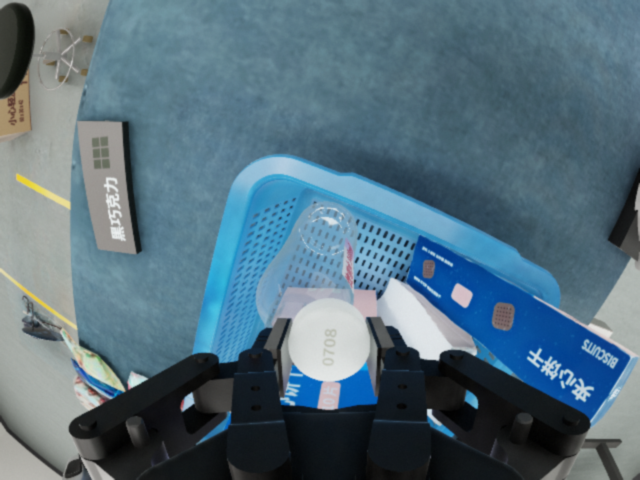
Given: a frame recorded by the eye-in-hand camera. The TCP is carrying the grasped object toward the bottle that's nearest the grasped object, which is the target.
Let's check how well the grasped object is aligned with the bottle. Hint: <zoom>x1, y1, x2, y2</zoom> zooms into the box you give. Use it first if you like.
<zoom>210, 220, 450, 460</zoom>
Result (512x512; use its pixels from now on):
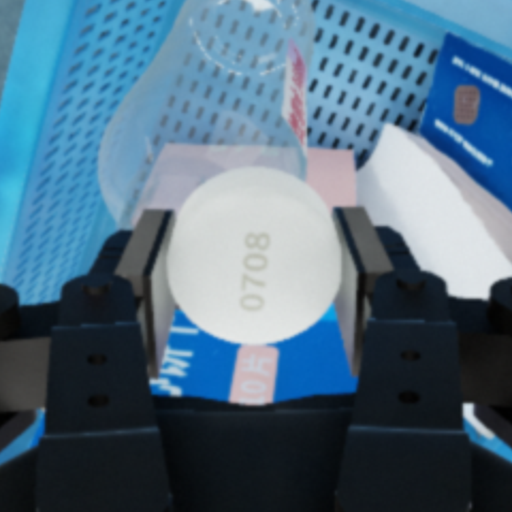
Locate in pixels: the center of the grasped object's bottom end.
(254, 240)
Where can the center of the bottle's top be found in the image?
(175, 251)
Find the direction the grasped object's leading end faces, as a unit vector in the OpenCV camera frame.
[0.02, -0.12, 0.99]
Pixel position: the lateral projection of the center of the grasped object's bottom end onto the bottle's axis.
(171, 264)
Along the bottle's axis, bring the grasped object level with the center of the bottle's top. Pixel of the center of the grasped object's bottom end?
(256, 228)
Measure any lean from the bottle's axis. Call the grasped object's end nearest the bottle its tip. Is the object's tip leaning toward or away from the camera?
It's leaning away from the camera.
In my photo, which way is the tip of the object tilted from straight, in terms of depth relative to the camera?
Away from the camera
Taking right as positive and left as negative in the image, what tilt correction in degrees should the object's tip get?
3°
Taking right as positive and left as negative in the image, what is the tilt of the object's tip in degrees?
-3°
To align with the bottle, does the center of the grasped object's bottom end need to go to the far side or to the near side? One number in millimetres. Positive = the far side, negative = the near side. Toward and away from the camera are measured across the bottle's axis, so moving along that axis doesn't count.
+12.9
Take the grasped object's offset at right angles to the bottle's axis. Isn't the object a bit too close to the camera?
Yes
